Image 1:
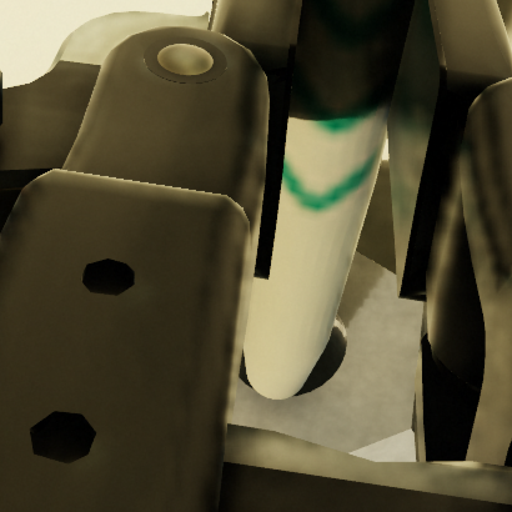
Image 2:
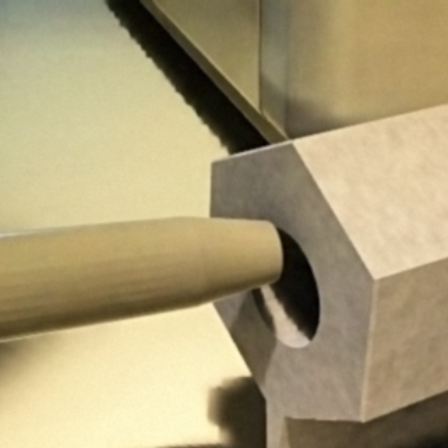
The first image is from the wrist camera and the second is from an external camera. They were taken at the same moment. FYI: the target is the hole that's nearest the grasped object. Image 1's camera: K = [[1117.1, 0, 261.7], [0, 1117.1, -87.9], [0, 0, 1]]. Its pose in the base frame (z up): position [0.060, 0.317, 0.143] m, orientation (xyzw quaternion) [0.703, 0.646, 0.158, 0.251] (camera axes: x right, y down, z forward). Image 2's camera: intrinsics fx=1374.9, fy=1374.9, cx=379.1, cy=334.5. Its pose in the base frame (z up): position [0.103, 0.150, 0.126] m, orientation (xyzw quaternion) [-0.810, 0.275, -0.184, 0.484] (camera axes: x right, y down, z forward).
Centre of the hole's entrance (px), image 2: (282, 287)
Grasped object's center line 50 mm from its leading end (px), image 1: (324, 133)
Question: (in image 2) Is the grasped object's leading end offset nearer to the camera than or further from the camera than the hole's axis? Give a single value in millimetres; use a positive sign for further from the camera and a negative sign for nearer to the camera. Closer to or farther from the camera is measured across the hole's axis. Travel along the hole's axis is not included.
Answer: -4.0
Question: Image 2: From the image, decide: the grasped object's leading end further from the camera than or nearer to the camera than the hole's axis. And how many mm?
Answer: Nearer, 4.0 mm
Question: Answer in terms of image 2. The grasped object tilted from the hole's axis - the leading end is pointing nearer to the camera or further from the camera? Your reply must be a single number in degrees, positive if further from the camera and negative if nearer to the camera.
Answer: -10
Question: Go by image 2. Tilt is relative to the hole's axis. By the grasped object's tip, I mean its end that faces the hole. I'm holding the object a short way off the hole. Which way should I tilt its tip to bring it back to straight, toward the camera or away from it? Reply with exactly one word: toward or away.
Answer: away
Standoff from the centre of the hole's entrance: 2.3 mm
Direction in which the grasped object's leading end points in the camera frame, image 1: [-0.10, 0.80, 0.59]
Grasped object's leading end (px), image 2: (272, 251)
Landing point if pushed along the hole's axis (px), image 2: (286, 247)
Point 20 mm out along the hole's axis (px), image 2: (159, 325)
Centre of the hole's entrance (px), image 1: (287, 342)
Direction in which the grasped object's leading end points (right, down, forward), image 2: [0.90, -0.15, 0.41]
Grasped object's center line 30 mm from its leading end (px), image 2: (55, 279)
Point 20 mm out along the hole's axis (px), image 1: (272, 253)
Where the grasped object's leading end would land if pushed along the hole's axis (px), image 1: (277, 382)
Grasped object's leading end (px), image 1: (275, 372)
